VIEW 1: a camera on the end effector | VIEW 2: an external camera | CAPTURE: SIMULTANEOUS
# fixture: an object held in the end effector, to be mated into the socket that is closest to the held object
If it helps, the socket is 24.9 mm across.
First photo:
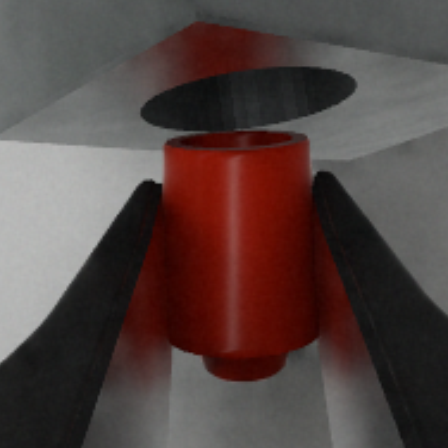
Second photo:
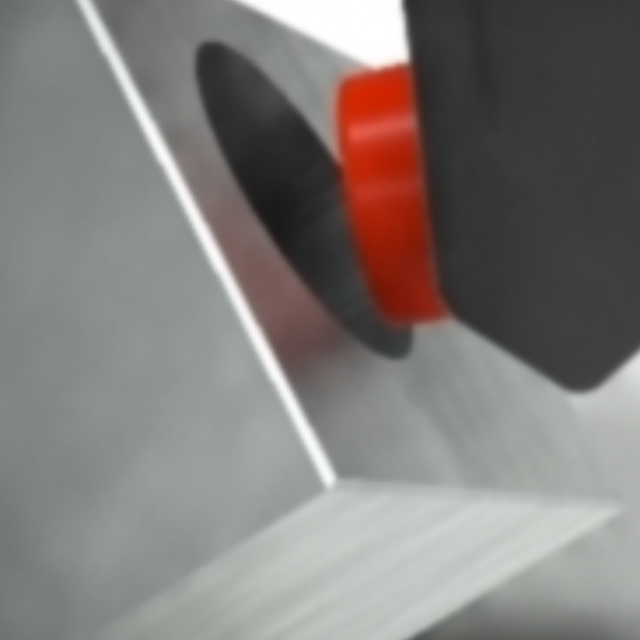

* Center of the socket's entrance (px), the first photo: (249, 102)
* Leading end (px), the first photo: (236, 139)
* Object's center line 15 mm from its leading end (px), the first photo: (241, 265)
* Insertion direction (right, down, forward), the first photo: [-0.13, -0.94, 0.32]
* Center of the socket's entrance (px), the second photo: (307, 199)
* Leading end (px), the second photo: (368, 202)
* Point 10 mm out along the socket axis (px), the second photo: (430, 120)
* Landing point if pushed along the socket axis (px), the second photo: (322, 231)
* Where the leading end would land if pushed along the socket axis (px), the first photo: (232, 108)
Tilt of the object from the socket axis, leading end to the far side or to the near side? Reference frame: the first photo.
Near side
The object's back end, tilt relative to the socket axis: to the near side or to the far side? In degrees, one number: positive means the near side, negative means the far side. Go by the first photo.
-21
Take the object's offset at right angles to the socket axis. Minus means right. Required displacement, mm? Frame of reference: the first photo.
-2.0 mm
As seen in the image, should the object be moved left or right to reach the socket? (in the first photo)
Right
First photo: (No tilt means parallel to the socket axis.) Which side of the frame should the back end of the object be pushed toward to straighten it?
Right
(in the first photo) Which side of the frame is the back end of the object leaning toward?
Left
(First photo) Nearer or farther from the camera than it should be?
farther
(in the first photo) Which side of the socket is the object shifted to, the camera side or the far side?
The far side, 1.6 mm.
